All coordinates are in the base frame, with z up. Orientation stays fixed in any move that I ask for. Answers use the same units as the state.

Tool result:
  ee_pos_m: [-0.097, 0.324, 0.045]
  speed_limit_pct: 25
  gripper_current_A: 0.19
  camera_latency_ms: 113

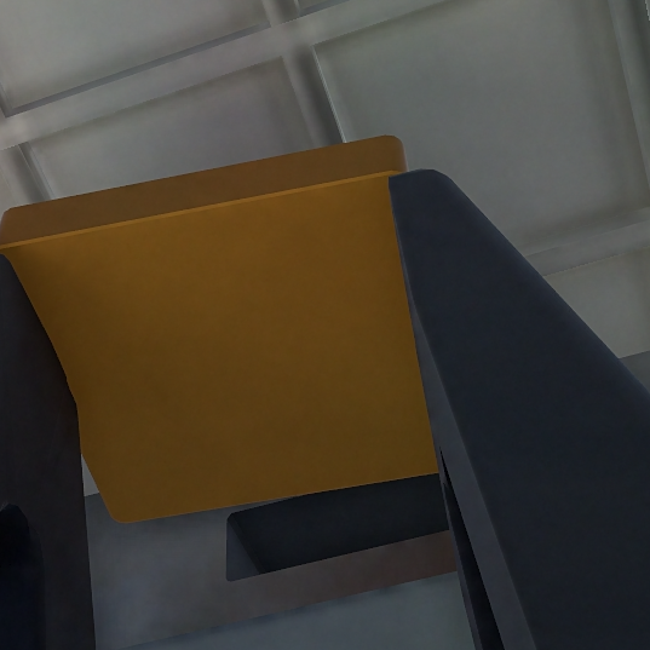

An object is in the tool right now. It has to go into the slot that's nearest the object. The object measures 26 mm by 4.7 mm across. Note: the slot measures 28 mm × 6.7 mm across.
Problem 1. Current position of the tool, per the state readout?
[-0.097, 0.324, 0.045]
